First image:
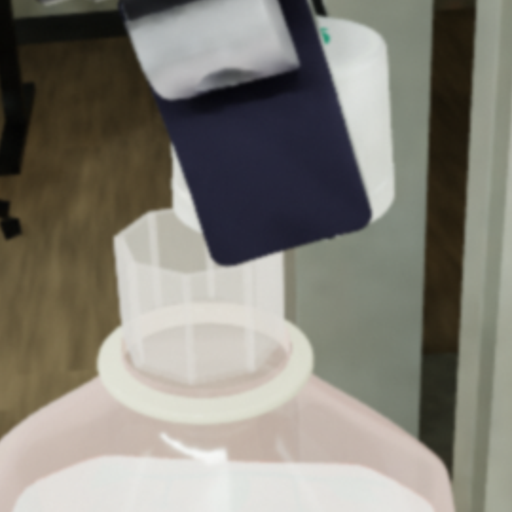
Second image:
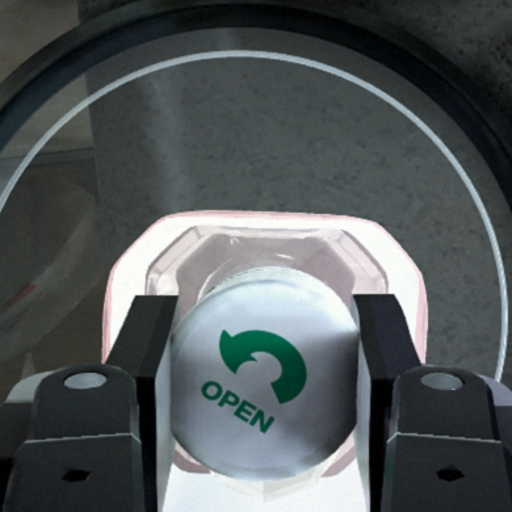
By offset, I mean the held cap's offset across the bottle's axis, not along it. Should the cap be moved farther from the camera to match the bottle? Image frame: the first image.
Yes

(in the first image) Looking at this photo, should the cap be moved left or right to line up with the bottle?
It should be moved left.

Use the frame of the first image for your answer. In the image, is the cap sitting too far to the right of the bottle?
Yes

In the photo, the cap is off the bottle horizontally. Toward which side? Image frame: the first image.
The right side

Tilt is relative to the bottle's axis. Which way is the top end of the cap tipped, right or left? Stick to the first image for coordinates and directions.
It's tipped left.

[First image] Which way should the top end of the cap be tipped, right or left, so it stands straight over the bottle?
It should be tipped right.
